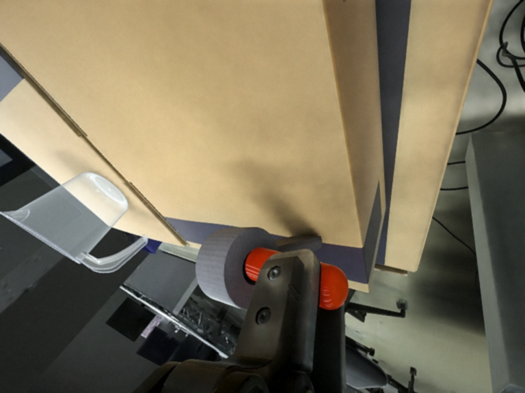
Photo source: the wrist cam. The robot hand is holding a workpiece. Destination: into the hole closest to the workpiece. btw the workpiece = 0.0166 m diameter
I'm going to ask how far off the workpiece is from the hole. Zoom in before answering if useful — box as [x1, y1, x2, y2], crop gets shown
[230, 190, 390, 350]
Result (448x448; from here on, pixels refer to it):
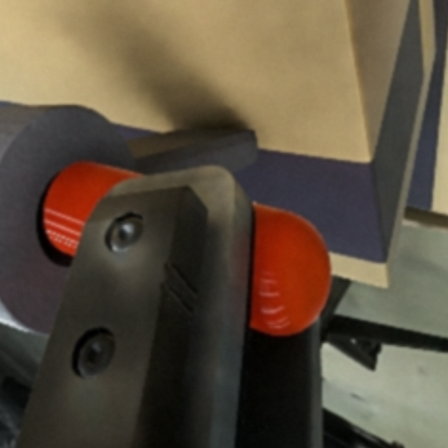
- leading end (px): [78, 206]
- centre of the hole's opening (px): [72, 215]
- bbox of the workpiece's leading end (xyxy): [42, 161, 111, 252]
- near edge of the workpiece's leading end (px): [43, 200]
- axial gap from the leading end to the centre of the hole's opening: 0.27 cm
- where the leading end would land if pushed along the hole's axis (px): [68, 204]
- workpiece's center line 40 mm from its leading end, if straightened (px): [275, 232]
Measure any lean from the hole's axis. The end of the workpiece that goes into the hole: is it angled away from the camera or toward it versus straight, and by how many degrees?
Away from the camera, 3°
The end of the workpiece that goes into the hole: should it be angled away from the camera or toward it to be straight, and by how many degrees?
Toward the camera, 3°
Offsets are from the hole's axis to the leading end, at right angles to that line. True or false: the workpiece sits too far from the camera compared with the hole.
False
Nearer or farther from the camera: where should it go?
farther
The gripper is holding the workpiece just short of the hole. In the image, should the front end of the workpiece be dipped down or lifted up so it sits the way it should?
down
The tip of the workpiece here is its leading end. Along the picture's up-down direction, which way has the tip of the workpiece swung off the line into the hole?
Upward
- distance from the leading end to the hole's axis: 0.24 cm
